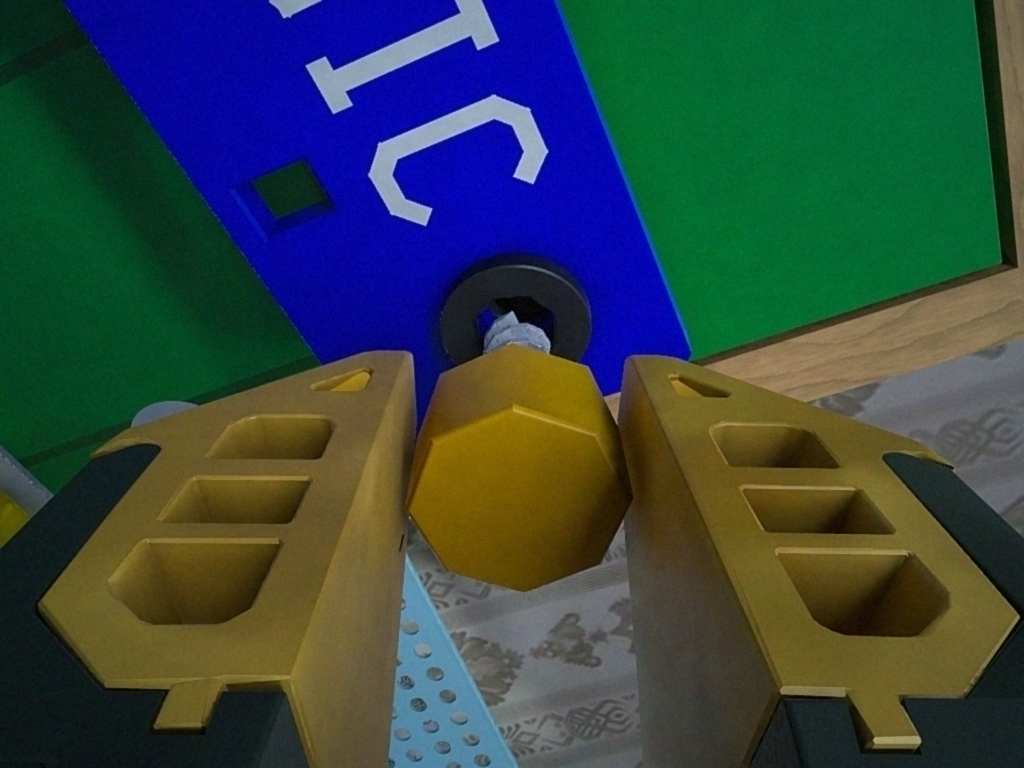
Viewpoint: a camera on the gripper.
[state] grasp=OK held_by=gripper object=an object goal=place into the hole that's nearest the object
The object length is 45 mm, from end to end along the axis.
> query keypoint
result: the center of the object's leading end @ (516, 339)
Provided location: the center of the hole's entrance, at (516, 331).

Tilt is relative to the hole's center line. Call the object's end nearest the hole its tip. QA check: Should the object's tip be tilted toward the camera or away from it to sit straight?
The tip should be tilted 11° toward the camera.

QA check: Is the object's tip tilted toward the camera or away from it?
The tip is tilted 11° away from the camera.

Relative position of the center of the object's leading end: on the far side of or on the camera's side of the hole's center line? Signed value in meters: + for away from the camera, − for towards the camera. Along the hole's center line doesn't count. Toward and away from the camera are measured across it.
0.0003

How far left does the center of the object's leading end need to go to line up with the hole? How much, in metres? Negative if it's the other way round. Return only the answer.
0.0001

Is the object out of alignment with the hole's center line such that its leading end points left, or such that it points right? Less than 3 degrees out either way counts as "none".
none

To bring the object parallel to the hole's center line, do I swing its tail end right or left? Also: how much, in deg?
1 degree left
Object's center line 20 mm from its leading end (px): (517, 401)
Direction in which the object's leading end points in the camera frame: [0.00, -0.46, 0.89]
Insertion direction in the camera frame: [0.01, -0.63, 0.78]
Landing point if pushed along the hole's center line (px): (516, 332)
